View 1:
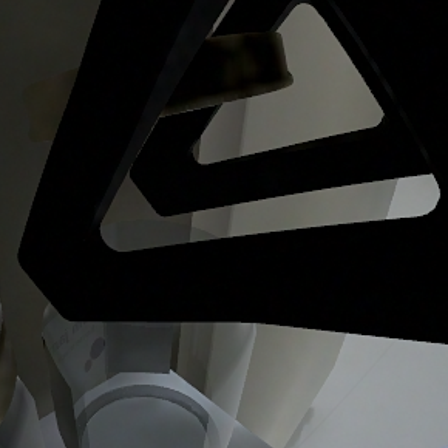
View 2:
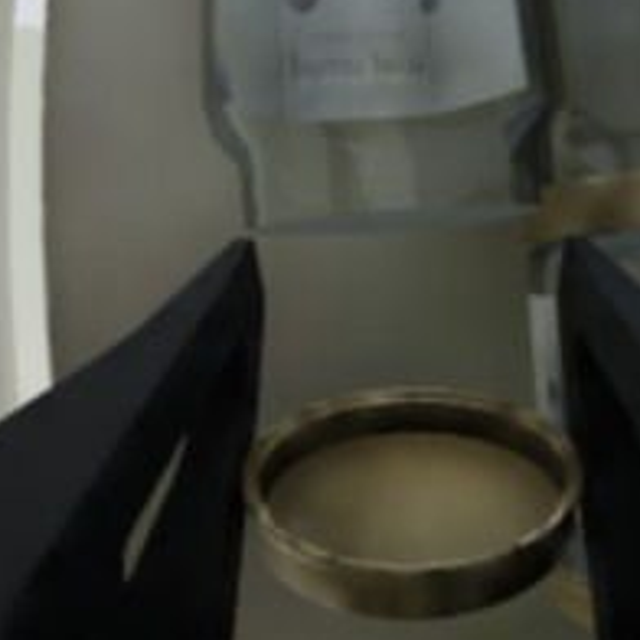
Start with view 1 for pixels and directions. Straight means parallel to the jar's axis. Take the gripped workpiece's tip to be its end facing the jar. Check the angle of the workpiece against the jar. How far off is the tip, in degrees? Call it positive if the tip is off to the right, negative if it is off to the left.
+16°

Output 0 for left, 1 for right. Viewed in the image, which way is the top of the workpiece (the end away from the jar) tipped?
0

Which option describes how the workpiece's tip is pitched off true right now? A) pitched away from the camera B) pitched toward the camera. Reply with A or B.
B

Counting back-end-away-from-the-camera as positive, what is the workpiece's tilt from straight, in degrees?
10 degrees

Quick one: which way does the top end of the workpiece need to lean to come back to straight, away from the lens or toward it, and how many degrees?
Toward the lens, 10°
